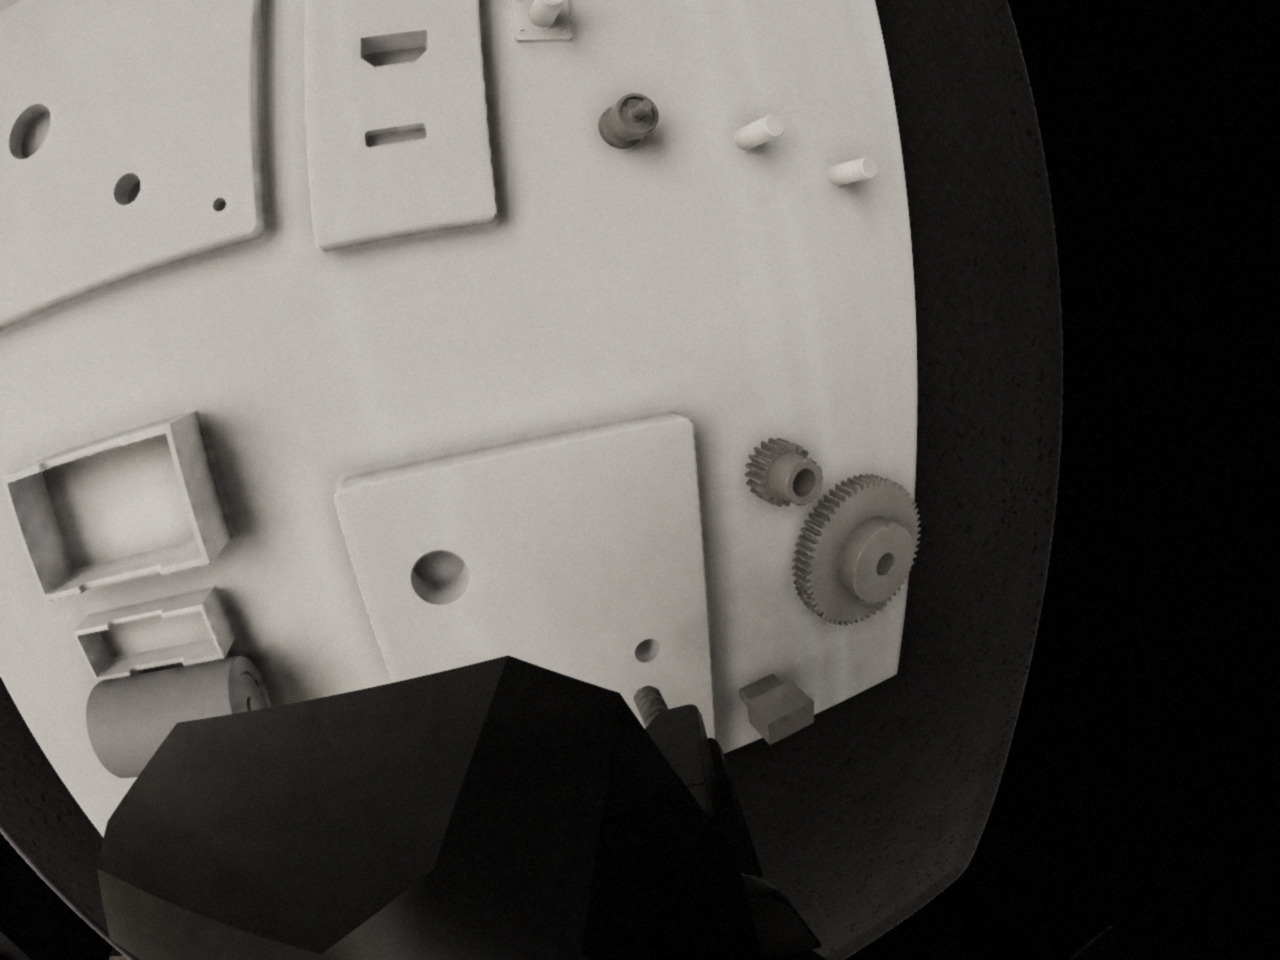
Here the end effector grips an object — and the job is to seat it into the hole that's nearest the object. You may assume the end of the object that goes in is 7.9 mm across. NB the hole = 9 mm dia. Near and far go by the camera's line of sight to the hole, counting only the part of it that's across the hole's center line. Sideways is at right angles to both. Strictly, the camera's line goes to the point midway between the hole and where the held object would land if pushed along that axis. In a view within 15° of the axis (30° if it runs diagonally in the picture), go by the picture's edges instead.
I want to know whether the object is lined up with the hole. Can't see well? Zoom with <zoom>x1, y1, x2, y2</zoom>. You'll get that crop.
<zoom>560, 610, 700, 750</zoom>
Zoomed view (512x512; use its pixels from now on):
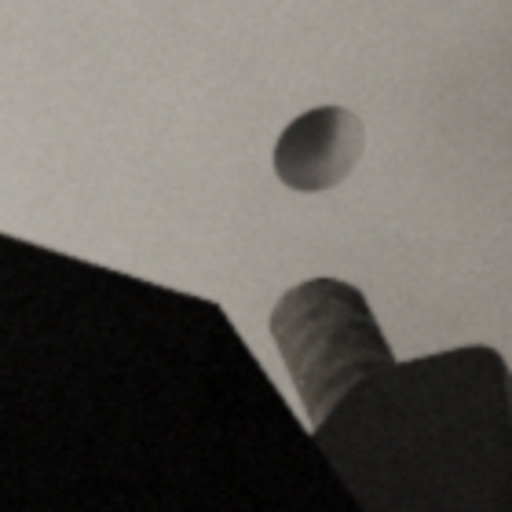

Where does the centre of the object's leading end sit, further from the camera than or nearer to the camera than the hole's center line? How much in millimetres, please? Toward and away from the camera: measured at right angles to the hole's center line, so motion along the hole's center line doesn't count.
nearer, 6.3 mm

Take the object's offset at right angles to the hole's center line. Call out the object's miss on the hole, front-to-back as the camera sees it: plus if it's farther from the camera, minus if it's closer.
-6.3 mm

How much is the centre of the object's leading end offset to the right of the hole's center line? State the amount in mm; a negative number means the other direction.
-8.4

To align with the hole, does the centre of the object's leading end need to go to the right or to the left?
right

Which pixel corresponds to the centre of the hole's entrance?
(321, 150)

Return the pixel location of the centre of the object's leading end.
(317, 314)

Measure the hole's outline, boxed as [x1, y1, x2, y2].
[276, 107, 366, 192]

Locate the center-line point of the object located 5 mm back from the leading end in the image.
(335, 351)

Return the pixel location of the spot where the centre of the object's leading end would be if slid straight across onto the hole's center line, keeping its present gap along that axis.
(436, 300)

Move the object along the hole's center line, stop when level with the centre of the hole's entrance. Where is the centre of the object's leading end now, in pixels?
(213, 157)
